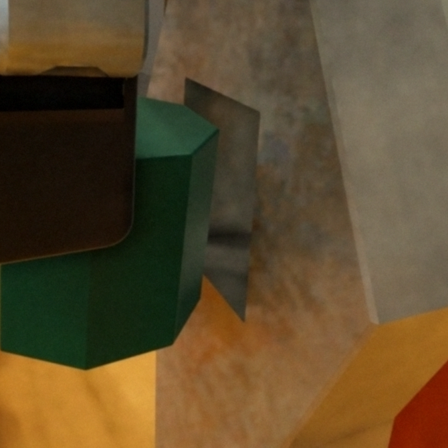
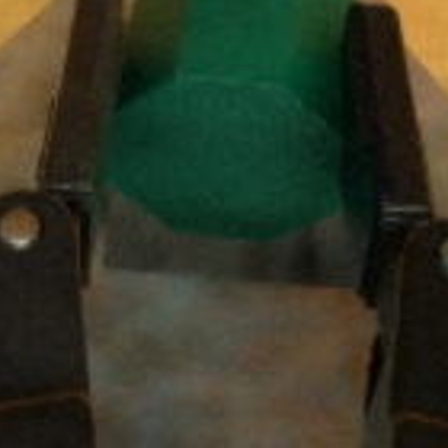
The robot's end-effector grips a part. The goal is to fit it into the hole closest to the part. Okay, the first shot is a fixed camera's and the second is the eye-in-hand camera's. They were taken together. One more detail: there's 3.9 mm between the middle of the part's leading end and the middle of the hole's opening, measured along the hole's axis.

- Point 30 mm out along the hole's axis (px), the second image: [256, 55]

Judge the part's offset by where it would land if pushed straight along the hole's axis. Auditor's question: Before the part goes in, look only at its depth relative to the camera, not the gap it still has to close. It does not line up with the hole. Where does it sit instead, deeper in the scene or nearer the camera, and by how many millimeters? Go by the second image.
Deeper in the scene, 2.9 mm

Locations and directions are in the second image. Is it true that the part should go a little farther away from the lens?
No

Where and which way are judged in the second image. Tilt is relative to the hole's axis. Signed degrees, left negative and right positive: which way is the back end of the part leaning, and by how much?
-6.6°

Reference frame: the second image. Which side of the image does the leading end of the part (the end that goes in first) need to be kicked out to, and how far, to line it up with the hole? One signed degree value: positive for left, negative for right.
6.6°
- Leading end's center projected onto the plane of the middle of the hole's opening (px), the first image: [210, 200]
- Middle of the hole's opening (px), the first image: [211, 188]
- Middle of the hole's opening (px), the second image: [228, 171]
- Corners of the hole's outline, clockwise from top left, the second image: [124, 70], [331, 92], [352, 289], [101, 267]
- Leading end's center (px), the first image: [192, 202]
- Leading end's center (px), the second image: [233, 143]
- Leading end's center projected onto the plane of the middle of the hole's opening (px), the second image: [229, 157]

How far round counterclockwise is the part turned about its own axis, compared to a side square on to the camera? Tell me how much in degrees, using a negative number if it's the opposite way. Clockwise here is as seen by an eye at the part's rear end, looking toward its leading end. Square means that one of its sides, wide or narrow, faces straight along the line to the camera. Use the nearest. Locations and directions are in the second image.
-3.7
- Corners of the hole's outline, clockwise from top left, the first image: [185, 76], [260, 112], [244, 324], [177, 242]
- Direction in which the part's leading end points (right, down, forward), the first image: [0.78, -0.06, 0.63]

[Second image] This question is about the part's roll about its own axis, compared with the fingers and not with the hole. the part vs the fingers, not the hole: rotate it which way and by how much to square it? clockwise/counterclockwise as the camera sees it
counterclockwise, 6.1°
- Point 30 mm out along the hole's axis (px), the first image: [57, 201]
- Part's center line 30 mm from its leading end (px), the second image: [239, 22]

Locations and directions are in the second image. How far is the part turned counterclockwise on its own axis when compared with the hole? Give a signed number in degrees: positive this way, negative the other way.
-6.4

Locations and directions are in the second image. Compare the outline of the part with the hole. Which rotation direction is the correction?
Counterclockwise

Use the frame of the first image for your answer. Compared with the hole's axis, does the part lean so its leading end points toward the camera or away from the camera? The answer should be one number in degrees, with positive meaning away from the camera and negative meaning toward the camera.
6.2

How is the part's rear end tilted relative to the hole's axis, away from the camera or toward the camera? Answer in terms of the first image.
Toward
